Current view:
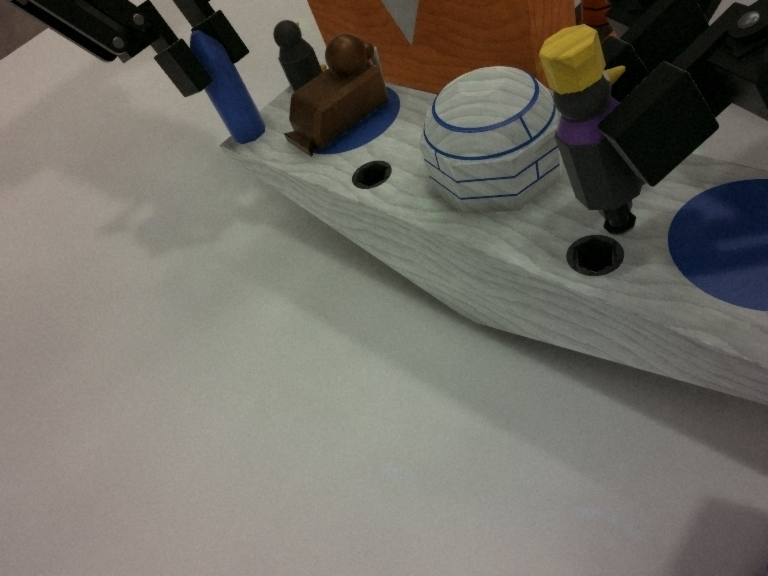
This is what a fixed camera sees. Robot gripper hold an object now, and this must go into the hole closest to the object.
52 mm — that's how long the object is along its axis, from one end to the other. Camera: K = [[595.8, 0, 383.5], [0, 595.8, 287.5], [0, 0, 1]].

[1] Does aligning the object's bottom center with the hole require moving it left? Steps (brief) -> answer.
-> Bottom at (621, 228), hole at (594, 255)
Gap along the axis ≈ 8.9 mm
Pushed straight in, it lands at (621, 252)
Its miss has a component of 26.4 px right
Scale that way ≈ 4.2 px/mm
Offset = 26.4 / 4.2 = 6.3 mm
Final answer: Yes
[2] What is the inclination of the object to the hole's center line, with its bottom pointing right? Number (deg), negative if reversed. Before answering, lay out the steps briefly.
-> Bottom at (621, 228)
50 mm back along its center line: (569, 48)
If it were straight, that would be at (626, 36)
The difference has a component of 57.6 px left
At about 5.84 px/mm, that's 57.6 / 5.84 = 9.9 mm
Its top leans asin(9.9 / 50) = 11° that way, so its bottom points right
Final answer: 11
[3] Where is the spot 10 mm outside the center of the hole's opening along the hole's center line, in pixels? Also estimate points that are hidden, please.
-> (593, 228)
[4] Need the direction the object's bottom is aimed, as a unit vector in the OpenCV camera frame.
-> [0.46, 0.61, 0.65]
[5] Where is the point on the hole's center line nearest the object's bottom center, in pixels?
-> (594, 231)
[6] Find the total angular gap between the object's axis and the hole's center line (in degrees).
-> 11°
